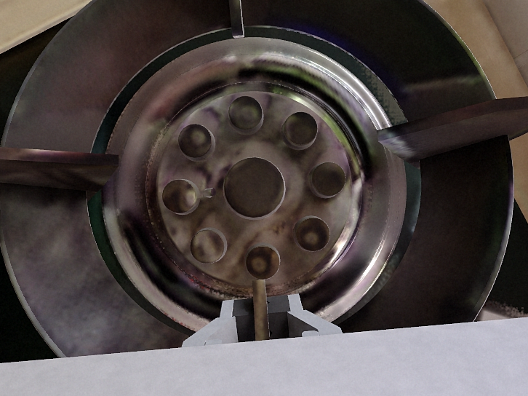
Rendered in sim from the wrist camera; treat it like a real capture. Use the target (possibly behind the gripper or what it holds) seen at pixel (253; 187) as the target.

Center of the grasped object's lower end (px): [253, 183]
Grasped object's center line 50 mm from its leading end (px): [247, 151]
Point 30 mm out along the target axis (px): [253, 183]
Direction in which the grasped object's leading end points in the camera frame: [0.04, 0.22, 0.98]
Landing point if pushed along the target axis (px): [253, 187]
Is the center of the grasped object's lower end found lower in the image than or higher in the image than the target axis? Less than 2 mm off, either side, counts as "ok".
ok
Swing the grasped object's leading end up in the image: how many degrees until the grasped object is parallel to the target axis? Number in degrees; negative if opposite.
12
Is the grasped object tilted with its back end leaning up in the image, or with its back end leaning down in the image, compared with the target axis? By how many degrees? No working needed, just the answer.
Up, 12°
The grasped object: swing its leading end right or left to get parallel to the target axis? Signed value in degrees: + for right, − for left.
-2
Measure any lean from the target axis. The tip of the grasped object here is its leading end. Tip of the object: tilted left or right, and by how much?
Right by 2°
